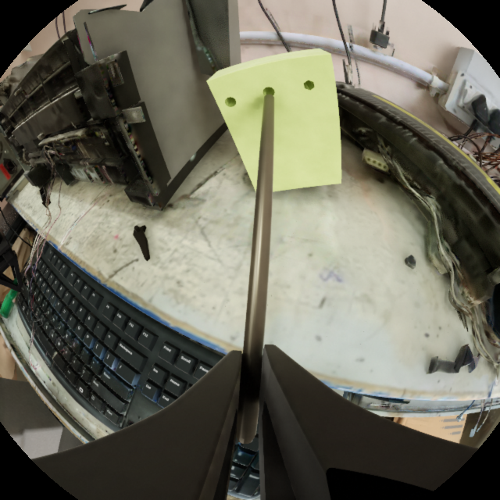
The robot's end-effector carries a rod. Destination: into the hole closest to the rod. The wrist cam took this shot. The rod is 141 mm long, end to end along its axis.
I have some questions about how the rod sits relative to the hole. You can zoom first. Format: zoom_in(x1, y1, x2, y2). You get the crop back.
zoom_in(220, 60, 320, 160)
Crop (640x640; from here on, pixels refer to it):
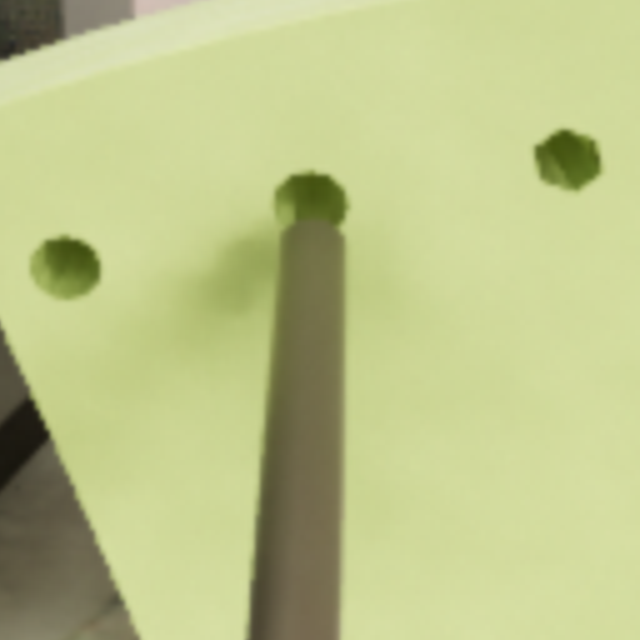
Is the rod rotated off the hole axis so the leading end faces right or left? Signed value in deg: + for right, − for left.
0
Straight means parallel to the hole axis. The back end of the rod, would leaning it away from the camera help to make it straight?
No
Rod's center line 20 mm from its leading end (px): [306, 382]
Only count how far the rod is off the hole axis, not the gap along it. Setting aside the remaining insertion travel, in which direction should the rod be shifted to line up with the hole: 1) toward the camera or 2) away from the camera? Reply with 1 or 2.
1
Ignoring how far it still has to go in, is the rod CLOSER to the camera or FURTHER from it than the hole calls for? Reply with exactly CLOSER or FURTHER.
FURTHER
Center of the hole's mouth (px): [310, 204]
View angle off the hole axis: 17°
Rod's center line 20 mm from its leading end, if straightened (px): [310, 332]
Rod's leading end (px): [312, 245]
